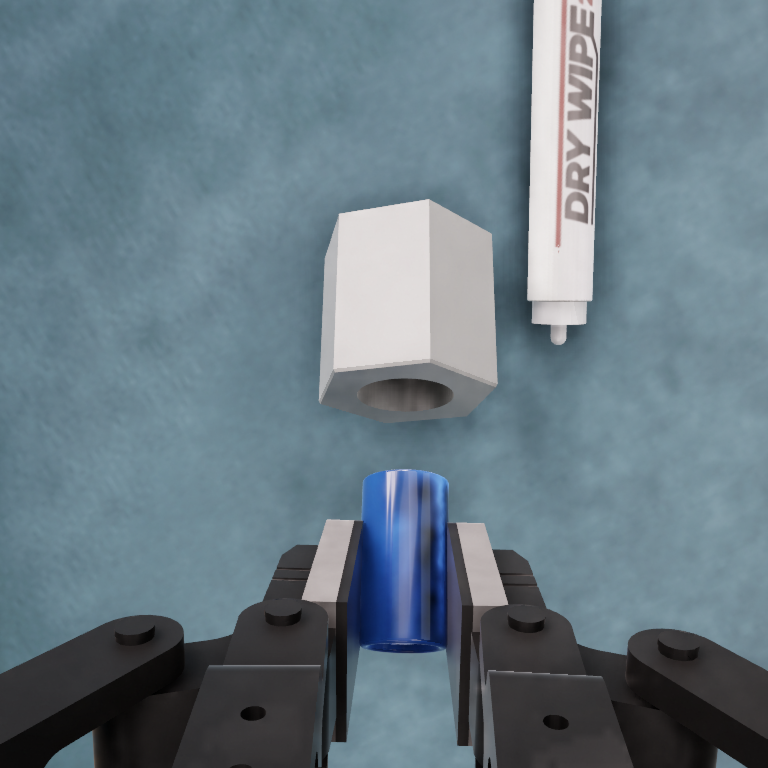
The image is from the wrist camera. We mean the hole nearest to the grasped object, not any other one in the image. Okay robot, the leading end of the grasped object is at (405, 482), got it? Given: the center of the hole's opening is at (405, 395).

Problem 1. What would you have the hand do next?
Tilt the grasped object's back end 4 degrees away from the viewer, pivoting on its leading end. Then slide it straight in.
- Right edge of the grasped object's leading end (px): (448, 483)
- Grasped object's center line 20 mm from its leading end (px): (404, 589)
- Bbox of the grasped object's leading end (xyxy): [363, 468, 448, 494]
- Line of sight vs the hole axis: 70 degrees
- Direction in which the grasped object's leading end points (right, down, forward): [0.02, -0.91, 0.41]
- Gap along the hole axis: 17.2 mm
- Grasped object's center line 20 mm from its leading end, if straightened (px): (405, 590)
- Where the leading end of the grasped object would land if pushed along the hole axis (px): (405, 396)
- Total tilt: 4 degrees
